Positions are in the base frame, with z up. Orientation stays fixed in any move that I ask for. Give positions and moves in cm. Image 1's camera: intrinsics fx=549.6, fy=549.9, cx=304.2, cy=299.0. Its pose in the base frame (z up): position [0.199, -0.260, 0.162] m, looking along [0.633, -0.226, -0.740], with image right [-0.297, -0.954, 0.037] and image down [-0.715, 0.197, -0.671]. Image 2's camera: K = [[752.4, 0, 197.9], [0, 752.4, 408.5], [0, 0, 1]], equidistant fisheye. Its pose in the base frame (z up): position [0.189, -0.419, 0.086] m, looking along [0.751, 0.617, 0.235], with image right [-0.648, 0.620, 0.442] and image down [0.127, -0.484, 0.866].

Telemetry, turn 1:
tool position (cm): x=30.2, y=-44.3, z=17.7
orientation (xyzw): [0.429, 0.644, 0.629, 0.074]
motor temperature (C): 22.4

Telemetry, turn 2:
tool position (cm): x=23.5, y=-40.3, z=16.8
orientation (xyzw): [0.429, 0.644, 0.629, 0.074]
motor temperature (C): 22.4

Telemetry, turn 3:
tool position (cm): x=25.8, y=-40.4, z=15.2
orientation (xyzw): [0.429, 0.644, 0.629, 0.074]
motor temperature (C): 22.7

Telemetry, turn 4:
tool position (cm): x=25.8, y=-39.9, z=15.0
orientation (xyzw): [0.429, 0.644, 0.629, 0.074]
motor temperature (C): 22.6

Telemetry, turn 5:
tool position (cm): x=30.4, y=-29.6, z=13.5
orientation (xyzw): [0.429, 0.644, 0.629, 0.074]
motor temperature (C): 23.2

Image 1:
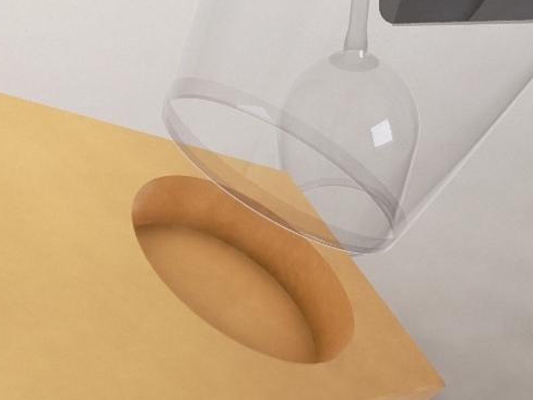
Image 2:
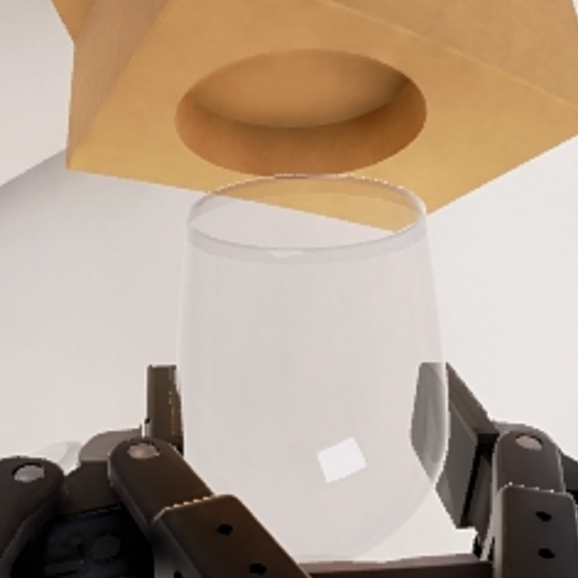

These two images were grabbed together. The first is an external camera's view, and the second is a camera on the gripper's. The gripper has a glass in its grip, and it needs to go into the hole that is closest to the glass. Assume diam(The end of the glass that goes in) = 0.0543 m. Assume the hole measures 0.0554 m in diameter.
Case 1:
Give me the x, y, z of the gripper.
x=30.4, y=-29.6, z=13.5
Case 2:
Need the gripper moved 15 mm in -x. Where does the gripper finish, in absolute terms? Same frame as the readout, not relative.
x=28.9, y=-29.6, z=13.5
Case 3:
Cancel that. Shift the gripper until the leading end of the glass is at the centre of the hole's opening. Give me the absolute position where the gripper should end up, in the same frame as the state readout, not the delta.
x=30.0, y=-28.8, z=11.6
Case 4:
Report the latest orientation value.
[0.429, 0.644, 0.629, 0.074]
